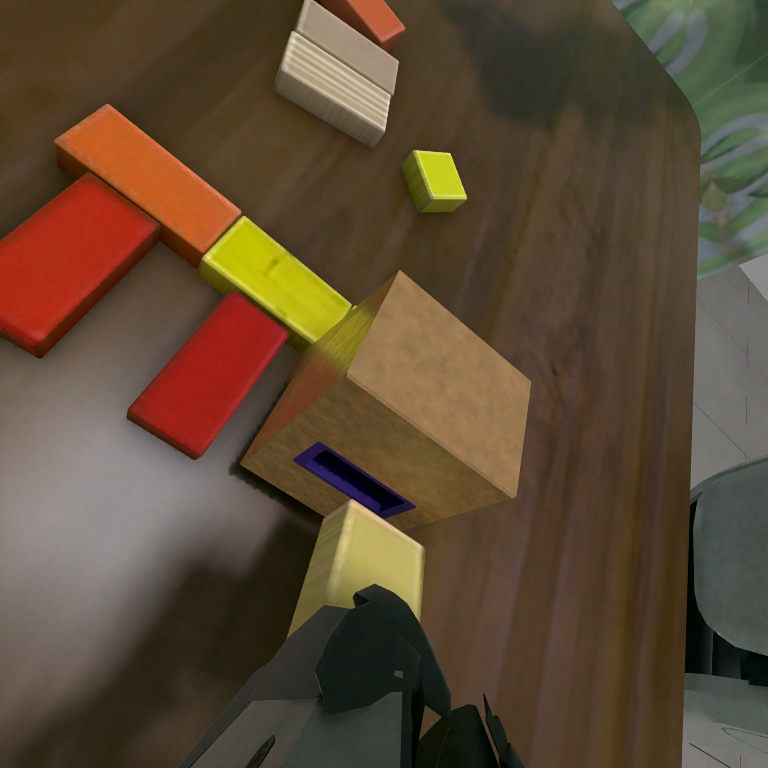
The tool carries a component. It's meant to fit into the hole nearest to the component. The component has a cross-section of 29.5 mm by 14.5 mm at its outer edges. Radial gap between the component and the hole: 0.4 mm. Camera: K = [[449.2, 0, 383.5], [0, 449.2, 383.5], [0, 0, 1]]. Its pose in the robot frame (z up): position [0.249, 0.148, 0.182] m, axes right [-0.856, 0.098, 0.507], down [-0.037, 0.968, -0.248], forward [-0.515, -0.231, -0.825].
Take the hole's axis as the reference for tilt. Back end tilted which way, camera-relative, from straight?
Toward the camera.
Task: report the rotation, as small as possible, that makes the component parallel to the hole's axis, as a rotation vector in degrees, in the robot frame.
[-13, 9, 0]
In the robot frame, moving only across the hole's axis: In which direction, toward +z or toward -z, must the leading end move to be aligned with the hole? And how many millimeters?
-z, 1 mm
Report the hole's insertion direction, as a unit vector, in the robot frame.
[-0.56, -0.80, -0.20]
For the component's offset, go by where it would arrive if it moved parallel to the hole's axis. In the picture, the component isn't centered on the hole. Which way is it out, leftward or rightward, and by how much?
Rightward, 11 mm
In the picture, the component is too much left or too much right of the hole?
Too much right
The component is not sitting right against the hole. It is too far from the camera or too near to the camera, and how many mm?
Too far from the camera, by 5 mm.
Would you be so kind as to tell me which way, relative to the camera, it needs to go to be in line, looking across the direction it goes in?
Toward the camera
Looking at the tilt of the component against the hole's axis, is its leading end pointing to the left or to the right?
Left
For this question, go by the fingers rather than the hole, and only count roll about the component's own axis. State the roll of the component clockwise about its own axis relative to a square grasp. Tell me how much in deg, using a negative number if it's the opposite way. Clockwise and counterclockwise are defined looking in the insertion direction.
0
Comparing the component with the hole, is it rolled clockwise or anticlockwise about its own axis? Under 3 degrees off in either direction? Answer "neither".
neither
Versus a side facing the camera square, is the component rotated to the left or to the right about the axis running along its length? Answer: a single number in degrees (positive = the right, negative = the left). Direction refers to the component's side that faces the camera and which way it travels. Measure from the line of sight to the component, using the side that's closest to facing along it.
+33
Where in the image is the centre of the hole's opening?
(353, 483)
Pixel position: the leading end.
(375, 532)
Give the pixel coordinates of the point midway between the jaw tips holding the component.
(371, 682)
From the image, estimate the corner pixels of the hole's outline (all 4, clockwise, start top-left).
(302, 464), (326, 449), (405, 502), (378, 512)
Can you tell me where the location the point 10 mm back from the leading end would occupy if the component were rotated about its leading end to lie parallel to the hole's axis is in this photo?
(364, 564)
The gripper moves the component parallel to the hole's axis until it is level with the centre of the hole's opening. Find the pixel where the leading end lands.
(385, 503)
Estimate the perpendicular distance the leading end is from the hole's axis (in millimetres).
12 mm
